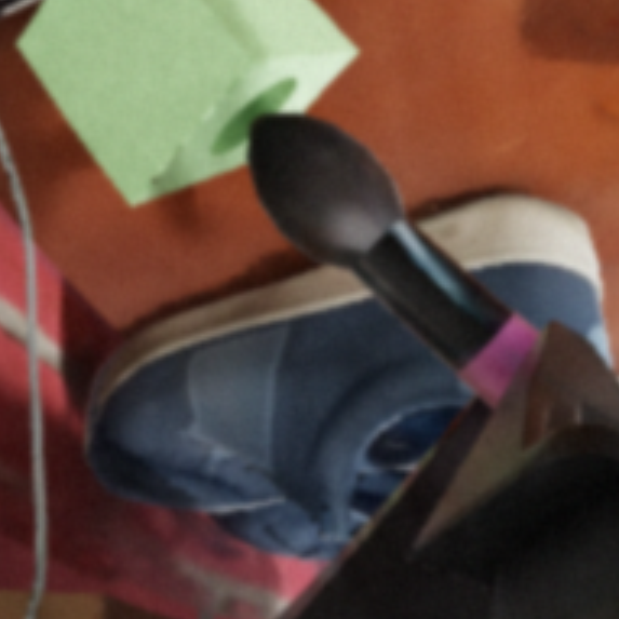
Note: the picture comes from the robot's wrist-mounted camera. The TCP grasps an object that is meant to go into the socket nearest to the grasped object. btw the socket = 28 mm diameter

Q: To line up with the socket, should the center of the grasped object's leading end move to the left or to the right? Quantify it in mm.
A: 0.0 mm
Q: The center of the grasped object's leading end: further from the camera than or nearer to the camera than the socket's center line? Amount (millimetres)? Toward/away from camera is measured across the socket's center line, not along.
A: Unclear from this view: probably between 14.0 mm nearer and 0.0 mm. I'd look again from closer, or from another side.
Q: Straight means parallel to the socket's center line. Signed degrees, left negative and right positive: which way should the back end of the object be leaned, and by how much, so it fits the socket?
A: -2.4°
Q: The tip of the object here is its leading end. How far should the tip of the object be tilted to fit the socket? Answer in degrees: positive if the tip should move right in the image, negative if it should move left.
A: +2.4°
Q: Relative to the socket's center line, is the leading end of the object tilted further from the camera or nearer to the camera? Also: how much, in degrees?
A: Further, 8.4°
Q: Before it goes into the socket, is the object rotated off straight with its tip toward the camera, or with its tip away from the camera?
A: It's rotated with its tip away from the camera.
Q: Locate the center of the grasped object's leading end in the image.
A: (258, 122)
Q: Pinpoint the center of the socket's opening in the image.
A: (254, 117)
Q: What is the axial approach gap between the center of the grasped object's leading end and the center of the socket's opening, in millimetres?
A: 3.9 mm
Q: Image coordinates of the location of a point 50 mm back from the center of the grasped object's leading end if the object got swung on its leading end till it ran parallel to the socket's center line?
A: (408, 286)
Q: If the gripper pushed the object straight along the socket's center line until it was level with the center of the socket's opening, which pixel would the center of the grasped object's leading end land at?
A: (247, 109)
